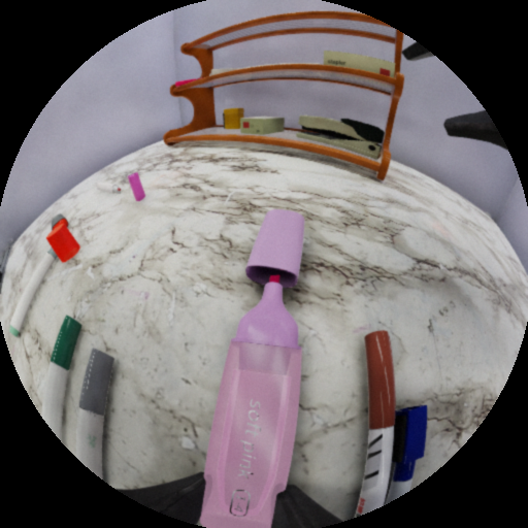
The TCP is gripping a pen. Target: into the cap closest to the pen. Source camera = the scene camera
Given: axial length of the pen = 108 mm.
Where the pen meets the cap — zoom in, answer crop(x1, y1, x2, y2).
crop(220, 250, 330, 360)
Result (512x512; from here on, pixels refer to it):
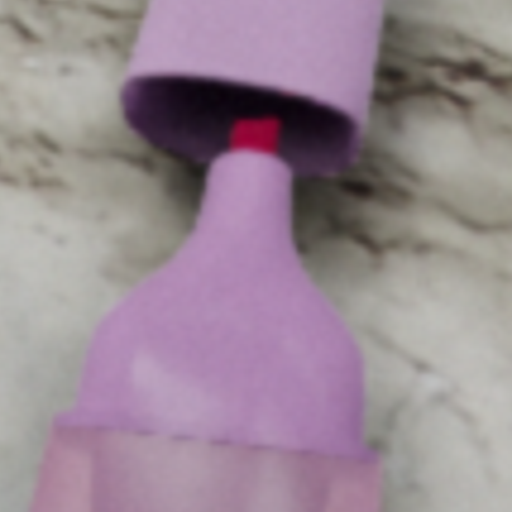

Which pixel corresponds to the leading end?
(257, 117)

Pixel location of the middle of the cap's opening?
(239, 128)

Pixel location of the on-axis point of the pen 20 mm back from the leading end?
(232, 323)

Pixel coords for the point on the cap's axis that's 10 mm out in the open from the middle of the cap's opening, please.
(216, 218)

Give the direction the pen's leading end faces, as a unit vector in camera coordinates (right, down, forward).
[0.13, -0.79, 0.60]

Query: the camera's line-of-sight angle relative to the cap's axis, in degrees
55.9

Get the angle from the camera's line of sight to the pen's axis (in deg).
55.7

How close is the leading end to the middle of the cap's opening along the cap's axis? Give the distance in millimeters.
1 mm

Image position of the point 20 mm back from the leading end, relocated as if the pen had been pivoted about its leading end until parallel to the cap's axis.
(209, 317)

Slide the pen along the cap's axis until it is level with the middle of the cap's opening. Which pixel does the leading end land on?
(259, 107)

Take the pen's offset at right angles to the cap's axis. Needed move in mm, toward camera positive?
-4 mm

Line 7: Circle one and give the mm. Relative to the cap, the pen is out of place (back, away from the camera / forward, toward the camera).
Forward, toward the camera, 4 mm

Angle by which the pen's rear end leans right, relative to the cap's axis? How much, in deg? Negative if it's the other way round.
5.4

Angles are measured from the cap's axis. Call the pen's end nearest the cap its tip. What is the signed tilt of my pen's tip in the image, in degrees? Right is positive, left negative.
-5.4°

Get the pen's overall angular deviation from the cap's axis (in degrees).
5.5
